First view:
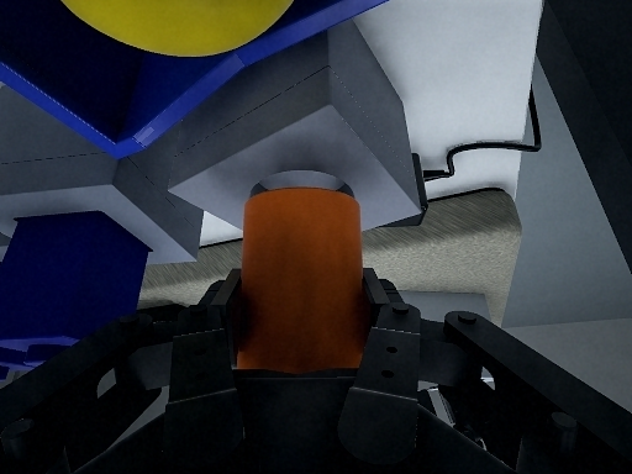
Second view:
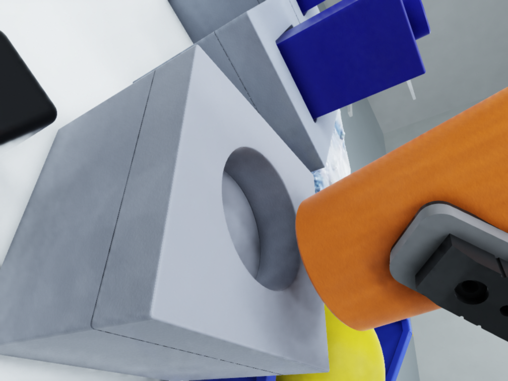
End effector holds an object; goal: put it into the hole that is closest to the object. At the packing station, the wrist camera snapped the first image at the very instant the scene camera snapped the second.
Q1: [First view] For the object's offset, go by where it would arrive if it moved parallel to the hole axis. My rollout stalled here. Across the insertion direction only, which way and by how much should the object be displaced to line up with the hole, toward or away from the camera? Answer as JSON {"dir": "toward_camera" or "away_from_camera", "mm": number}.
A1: {"dir": "away_from_camera", "mm": 23.3}
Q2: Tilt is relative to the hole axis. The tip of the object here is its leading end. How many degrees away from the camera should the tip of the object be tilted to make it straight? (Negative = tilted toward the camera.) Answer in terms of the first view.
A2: 11.9°
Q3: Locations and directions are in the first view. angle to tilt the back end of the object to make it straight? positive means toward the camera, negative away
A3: +11.9°
